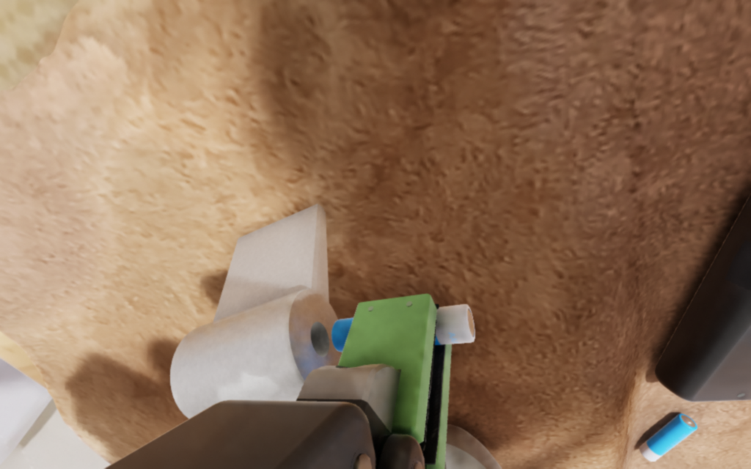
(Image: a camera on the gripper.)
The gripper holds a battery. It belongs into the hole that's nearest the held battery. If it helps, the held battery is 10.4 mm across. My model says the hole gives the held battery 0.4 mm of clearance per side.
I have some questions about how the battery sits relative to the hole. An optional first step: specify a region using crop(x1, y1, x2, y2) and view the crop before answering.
crop(260, 290, 360, 390)
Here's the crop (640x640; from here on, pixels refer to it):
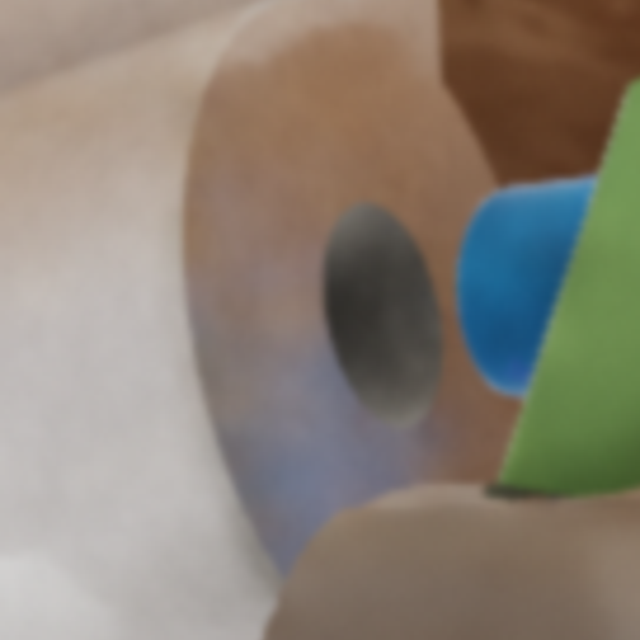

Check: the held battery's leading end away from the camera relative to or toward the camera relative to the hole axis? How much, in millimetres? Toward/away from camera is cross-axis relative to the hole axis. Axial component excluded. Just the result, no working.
away, 4.4 mm

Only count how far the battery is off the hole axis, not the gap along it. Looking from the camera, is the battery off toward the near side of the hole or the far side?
Far side

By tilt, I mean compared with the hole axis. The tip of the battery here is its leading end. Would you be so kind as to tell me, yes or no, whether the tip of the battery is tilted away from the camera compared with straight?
Yes

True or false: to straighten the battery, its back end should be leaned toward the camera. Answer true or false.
false

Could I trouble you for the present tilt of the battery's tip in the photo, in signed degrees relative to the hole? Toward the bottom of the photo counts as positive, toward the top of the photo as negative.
-9°

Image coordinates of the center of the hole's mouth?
(385, 312)

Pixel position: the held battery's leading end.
(489, 293)

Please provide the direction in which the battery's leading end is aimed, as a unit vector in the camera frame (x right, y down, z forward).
[-0.89, 0.21, 0.40]

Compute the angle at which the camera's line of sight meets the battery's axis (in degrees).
57°

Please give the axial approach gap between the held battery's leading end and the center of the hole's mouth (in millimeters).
3.7 mm

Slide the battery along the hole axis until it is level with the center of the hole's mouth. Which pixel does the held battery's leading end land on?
(428, 311)
